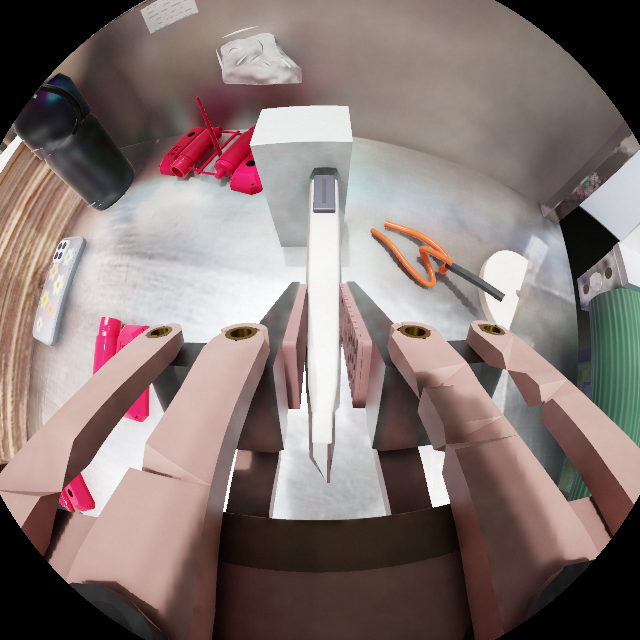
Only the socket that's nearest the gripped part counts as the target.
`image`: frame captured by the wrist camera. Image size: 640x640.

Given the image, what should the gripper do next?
It's lined up and straight, so push it straight in.

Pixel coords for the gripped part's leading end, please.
(324, 179)

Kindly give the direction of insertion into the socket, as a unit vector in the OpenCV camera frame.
[0.01, -0.97, 0.23]

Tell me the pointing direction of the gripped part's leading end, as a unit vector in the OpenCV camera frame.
[0.01, -0.97, 0.25]

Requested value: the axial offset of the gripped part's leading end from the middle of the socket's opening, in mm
4.8

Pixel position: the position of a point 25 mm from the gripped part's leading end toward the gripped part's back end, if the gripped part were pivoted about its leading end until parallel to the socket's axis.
(323, 211)

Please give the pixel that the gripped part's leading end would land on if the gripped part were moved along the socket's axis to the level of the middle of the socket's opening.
(324, 174)

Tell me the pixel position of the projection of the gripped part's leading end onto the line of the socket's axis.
(324, 179)
